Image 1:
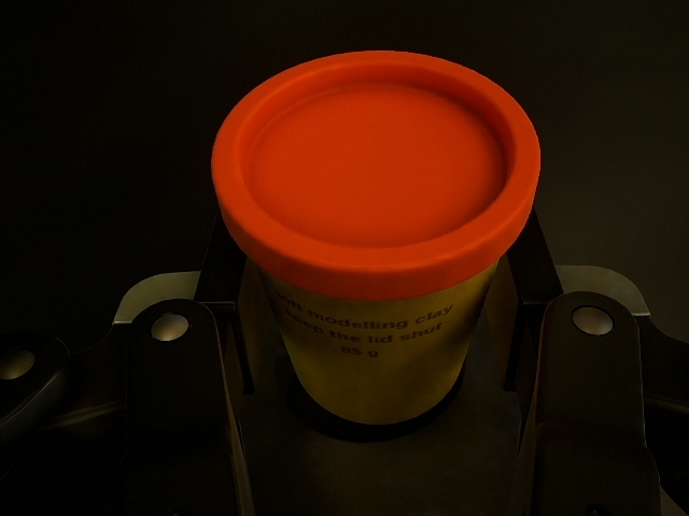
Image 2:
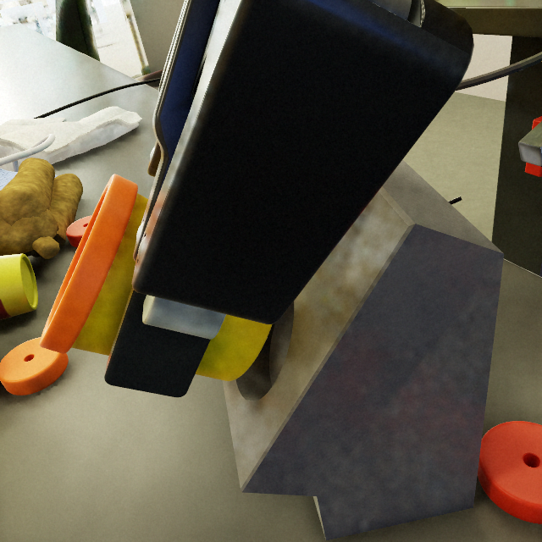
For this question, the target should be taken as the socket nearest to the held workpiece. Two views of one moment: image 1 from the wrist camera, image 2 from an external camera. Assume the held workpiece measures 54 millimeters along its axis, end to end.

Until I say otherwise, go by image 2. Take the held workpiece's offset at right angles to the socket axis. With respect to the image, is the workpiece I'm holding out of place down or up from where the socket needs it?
up
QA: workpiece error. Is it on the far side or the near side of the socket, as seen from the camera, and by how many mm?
Far side, 1 mm
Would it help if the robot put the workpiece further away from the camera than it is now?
No
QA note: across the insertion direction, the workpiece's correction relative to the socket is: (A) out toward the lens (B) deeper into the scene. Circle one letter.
A
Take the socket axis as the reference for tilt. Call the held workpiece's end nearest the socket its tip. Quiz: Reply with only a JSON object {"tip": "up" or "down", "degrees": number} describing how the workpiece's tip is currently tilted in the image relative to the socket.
{"tip": "down", "degrees": 9}
